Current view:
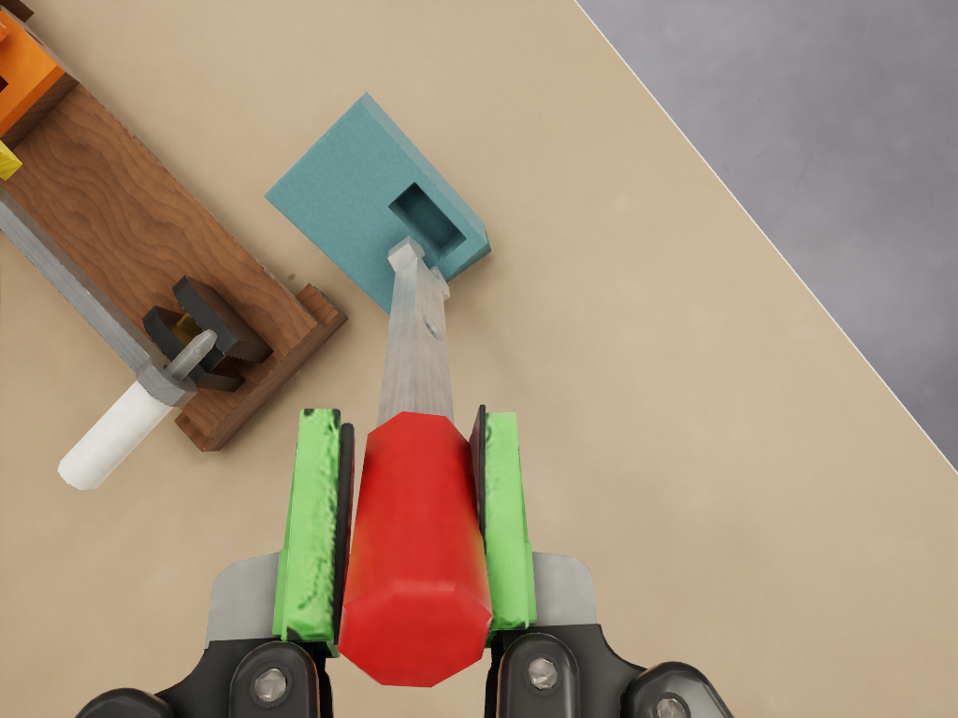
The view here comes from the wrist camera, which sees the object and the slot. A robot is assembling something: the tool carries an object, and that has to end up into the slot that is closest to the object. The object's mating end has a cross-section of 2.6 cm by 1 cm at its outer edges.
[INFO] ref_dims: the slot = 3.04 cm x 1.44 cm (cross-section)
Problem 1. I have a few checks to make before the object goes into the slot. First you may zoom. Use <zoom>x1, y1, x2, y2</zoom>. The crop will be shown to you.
<zoom>230, 120, 520, 410</zoom>
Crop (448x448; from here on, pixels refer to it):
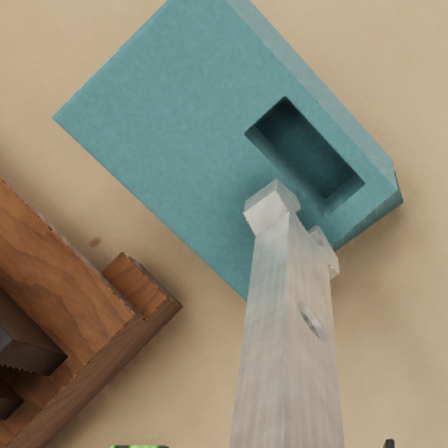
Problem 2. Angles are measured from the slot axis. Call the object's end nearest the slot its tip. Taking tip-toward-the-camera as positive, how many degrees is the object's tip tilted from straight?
-3.7 degrees
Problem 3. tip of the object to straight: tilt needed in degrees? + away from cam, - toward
-3.7°
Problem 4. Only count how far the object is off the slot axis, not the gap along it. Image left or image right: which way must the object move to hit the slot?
Image right
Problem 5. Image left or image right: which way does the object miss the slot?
Image left
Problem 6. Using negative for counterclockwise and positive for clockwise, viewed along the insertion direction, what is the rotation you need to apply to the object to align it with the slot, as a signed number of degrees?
-6.4°
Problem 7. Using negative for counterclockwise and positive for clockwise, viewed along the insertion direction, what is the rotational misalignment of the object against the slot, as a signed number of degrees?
+6.4°
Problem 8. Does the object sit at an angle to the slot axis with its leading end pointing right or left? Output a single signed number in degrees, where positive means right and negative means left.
-1.2
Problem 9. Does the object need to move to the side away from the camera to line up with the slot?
No
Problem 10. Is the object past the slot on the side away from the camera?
Yes
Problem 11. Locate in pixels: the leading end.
(292, 222)
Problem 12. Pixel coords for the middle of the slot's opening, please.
(305, 159)
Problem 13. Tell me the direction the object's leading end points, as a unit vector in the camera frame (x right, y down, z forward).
[-0.08, -0.43, 0.90]
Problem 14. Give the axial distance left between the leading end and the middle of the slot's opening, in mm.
4
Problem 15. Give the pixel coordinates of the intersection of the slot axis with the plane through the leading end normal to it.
(305, 163)
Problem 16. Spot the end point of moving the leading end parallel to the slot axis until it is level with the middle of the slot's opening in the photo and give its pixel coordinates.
(292, 216)
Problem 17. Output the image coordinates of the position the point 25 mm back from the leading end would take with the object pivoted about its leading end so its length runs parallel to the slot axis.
(289, 258)
